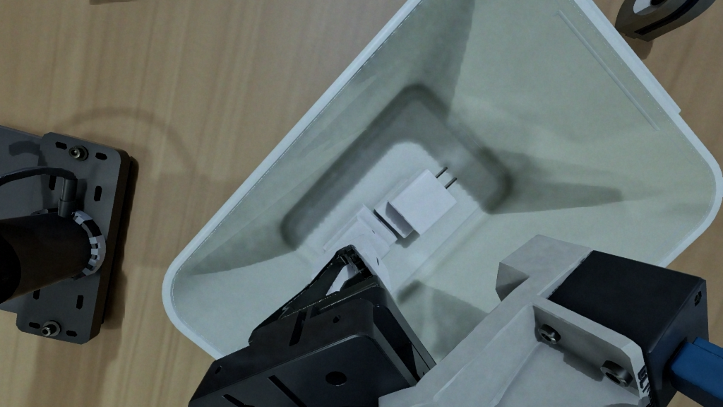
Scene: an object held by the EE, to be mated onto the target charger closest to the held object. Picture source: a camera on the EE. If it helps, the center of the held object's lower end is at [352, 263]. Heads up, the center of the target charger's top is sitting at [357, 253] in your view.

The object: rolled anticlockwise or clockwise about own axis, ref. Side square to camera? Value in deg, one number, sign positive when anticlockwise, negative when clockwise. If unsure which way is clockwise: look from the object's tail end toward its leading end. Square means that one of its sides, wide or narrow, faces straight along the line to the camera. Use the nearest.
32
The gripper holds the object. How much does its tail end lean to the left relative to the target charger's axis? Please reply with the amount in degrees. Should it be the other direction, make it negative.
2
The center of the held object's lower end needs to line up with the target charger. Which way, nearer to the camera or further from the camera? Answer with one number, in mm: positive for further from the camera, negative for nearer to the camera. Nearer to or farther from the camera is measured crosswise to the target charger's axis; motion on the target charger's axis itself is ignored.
-1.4
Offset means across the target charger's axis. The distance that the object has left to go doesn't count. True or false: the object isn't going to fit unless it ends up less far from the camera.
True
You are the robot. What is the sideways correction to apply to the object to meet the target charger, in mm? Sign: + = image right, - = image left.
+4.2 mm
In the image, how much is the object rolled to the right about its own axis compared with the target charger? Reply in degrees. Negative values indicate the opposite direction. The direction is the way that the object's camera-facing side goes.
16
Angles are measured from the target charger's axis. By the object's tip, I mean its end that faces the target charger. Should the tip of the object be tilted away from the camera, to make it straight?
Yes
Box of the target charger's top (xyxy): [323, 220, 390, 285]
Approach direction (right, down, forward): [-0.04, -0.12, 0.99]
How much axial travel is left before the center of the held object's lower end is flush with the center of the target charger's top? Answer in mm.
Unclear at this size: roughly 0 to 23 mm. A closer look would settle it.
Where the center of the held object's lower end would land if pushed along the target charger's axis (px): [352, 255]
